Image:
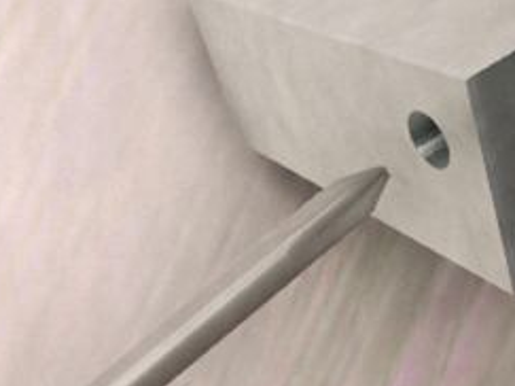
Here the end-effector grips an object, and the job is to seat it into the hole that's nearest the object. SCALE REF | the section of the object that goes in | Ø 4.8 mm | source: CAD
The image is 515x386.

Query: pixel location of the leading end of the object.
(385, 169)
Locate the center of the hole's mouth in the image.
(428, 140)
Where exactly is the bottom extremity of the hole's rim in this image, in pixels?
(445, 168)
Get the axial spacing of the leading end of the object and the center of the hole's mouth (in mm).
2.1
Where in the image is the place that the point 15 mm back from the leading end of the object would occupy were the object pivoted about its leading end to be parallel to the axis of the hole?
(238, 255)
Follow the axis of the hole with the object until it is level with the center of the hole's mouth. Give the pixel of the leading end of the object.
(406, 157)
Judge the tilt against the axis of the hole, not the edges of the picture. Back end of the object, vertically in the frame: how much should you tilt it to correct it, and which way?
9.5°, up
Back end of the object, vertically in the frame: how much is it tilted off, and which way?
9.5°, down
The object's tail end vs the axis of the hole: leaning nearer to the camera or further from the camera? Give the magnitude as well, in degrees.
7.6° nearer
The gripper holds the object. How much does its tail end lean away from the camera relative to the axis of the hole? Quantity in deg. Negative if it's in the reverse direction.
-7.6
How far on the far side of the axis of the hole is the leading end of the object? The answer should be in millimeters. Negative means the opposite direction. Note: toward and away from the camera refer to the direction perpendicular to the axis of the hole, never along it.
5.4
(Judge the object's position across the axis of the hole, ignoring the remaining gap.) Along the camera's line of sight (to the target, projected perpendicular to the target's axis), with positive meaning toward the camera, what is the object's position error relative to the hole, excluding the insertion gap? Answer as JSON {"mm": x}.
{"mm": -5.4}
